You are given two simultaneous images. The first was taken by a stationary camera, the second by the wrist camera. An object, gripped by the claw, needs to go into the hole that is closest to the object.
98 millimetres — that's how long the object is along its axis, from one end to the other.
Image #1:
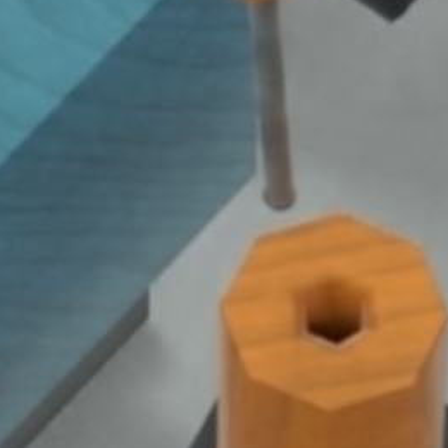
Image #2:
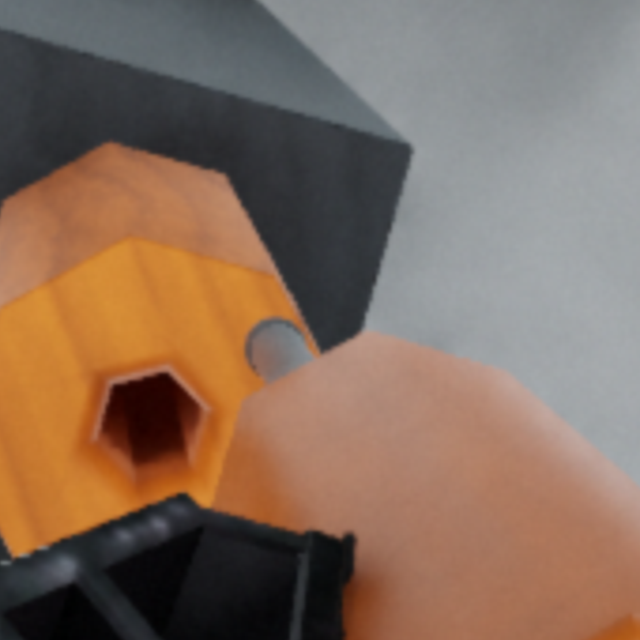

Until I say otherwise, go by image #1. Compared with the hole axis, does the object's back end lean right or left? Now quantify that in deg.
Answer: 3.1° left
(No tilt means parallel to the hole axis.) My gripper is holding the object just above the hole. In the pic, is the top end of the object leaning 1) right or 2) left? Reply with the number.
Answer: 2
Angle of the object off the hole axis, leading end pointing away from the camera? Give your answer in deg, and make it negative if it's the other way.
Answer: -0.8
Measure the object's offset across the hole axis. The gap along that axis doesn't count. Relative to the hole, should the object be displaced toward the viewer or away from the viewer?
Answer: Toward the viewer
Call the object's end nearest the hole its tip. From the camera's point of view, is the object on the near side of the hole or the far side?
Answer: The far side.
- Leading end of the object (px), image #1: (280, 203)
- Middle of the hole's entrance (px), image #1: (334, 309)
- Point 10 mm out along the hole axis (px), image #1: (336, 260)
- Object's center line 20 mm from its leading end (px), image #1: (271, 98)
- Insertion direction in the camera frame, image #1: [-0.03, 0.48, 0.88]
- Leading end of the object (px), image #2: (272, 344)
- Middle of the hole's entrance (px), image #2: (152, 430)
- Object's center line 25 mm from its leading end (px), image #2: (321, 418)
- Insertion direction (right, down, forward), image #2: [-0.04, 0.00, 1.00]
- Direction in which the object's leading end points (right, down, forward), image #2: [-0.05, 0.06, 1.00]
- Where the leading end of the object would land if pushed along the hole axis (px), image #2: (260, 316)
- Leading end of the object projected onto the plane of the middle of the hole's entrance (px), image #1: (279, 245)
